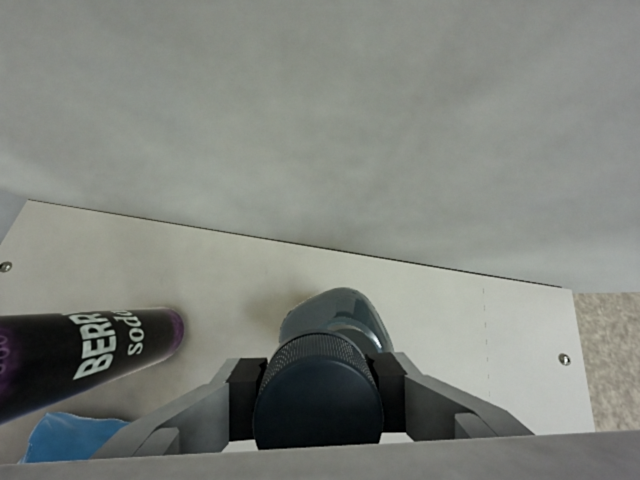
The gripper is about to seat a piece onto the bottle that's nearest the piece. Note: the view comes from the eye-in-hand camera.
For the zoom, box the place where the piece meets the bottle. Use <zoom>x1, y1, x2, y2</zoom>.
<zoom>150, 210, 420, 480</zoom>
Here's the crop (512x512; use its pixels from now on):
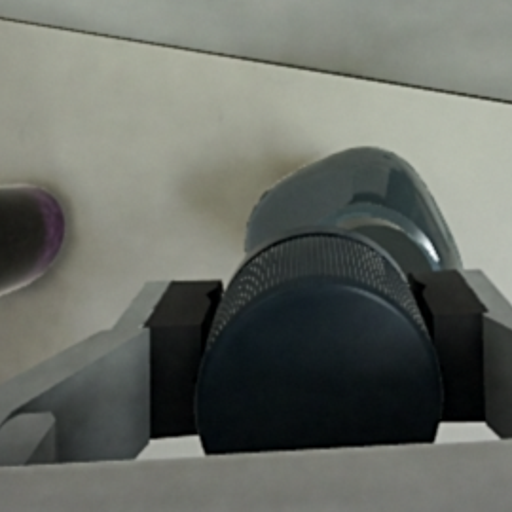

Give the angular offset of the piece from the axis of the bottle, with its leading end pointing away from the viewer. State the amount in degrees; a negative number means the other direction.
-15

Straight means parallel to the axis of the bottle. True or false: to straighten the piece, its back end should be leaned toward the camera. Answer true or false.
true
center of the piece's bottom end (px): (316, 324)
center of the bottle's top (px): (377, 305)
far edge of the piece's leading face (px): (342, 419)
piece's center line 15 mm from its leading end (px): (319, 386)
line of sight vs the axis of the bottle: 18 degrees
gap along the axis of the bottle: 0.007 m
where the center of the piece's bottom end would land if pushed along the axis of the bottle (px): (316, 311)
